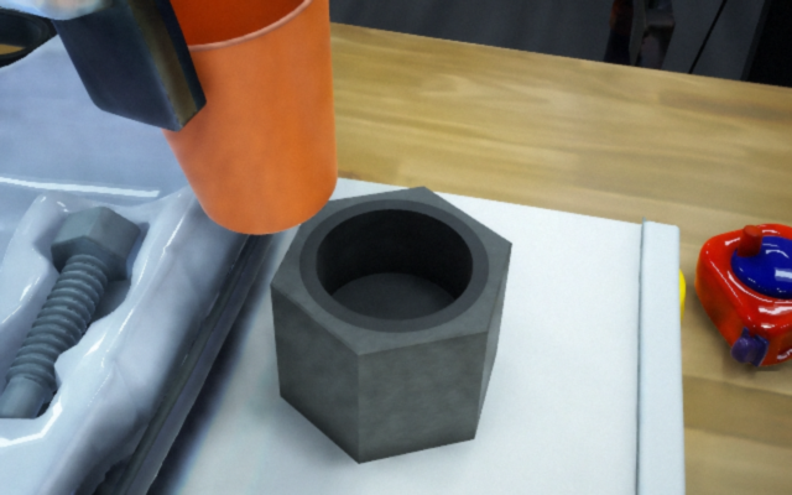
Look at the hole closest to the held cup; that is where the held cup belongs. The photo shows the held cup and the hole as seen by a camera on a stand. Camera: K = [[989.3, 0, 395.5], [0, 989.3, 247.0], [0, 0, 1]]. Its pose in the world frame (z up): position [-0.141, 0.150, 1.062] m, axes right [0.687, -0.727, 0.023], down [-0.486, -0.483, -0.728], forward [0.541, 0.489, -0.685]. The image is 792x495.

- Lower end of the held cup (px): (268, 184)
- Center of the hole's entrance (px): (394, 261)
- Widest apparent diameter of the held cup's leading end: 141 px
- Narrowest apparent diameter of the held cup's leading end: 97 px
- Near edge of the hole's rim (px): (399, 320)
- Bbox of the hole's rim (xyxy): [315, 209, 473, 319]
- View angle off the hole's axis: 46°
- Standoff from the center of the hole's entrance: 23.7 mm
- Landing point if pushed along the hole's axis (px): (275, 264)

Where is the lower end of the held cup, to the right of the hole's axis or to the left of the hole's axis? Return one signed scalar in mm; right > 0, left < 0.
-27.3

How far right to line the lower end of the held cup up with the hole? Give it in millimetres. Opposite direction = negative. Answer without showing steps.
27.3

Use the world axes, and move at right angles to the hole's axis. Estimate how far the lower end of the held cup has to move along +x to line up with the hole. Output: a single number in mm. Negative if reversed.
19.9

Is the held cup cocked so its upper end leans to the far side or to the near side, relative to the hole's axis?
Near side

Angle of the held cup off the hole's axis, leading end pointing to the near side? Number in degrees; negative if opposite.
-5

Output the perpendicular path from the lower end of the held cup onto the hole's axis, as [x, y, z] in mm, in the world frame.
[19.9, -18.6, 0.0]

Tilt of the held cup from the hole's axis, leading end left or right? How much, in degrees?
Right, 7°

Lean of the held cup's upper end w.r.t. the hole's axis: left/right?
Left

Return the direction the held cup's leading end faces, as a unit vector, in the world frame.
[0.15, -0.02, -0.99]
